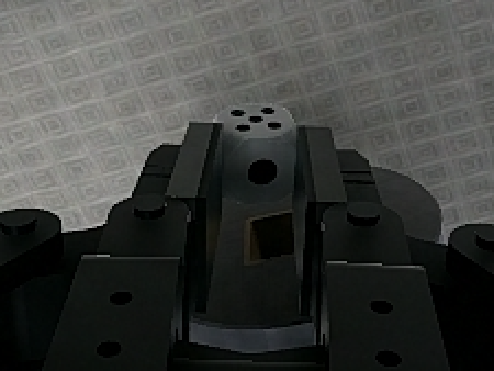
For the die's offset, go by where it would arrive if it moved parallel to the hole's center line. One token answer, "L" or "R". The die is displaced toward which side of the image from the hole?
L

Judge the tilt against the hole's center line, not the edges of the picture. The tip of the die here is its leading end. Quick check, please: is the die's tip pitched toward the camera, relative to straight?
No

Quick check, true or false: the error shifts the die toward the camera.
False

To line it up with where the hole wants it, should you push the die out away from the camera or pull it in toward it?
Pull in

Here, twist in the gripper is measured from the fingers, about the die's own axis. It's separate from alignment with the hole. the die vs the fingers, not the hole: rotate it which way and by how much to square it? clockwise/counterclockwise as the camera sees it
clockwise, 13°

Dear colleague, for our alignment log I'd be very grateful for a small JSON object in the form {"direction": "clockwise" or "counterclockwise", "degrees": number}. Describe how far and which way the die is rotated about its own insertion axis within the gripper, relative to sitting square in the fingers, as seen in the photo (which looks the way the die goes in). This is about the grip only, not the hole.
{"direction": "counterclockwise", "degrees": 13}

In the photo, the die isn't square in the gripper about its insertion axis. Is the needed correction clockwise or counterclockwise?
Clockwise

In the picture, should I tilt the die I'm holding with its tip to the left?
No

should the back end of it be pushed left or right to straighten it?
left

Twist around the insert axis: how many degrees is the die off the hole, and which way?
11°, counterclockwise
